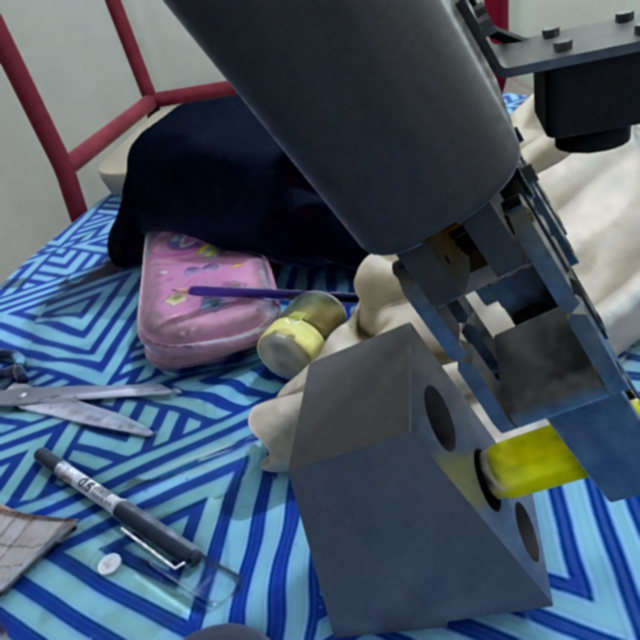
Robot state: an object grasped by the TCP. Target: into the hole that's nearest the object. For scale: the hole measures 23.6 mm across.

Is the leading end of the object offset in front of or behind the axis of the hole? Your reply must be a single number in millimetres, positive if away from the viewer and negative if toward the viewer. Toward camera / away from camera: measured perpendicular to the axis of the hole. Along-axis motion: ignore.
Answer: 4
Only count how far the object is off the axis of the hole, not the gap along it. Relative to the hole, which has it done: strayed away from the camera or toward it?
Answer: away
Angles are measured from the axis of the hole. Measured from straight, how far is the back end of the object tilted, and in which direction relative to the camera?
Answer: 3°, toward the camera
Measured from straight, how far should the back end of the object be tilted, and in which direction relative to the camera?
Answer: 3°, away from the camera
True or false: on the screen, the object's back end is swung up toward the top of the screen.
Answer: True
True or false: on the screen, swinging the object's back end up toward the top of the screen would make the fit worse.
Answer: True
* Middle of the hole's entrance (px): x=487, y=479
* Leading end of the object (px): x=491, y=474
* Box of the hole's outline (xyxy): [473, 448, 500, 512]
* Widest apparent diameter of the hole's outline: 67 px
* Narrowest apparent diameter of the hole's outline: 18 px
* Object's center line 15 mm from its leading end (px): x=529, y=462
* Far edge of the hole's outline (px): x=495, y=477
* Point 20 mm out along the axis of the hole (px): x=540, y=465
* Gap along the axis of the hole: 1 mm
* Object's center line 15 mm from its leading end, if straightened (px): x=530, y=464
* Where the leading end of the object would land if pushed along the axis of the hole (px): x=489, y=475
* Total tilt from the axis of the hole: 4°
